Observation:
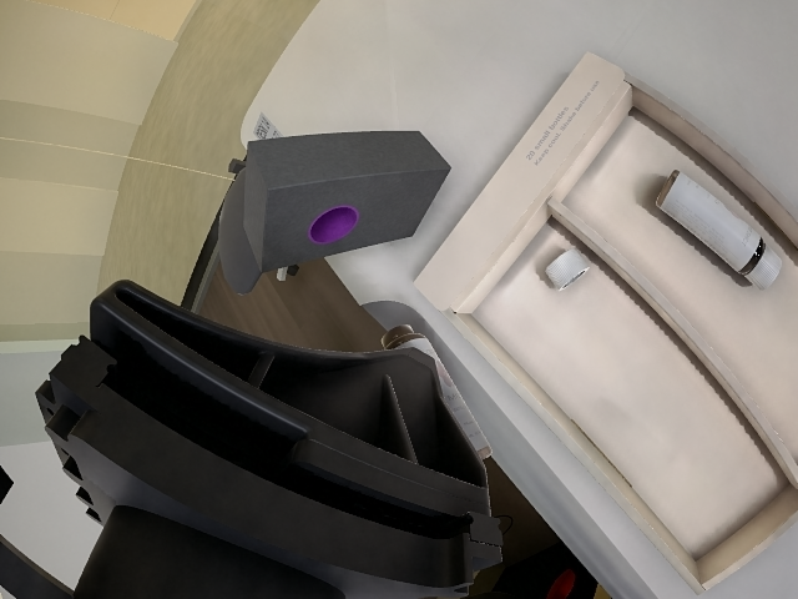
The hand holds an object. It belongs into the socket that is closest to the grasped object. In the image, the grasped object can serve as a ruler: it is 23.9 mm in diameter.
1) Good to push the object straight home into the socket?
No. Tilt the object's back end 12° further from the camera, pivoting on its leading end. Then slide it straight in.
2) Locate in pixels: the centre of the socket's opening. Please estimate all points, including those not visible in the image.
[333, 225]
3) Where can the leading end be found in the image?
[396, 335]
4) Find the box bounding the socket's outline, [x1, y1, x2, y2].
[310, 207, 356, 242]
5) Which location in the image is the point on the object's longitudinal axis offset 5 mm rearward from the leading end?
[400, 343]
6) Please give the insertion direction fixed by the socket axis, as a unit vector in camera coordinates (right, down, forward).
[-0.49, -0.81, 0.32]
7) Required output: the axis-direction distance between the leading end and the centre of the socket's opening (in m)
0.0715 m
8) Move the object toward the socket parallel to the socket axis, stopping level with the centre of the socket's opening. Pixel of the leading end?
[334, 225]
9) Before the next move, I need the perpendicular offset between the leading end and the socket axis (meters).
0.0001 m
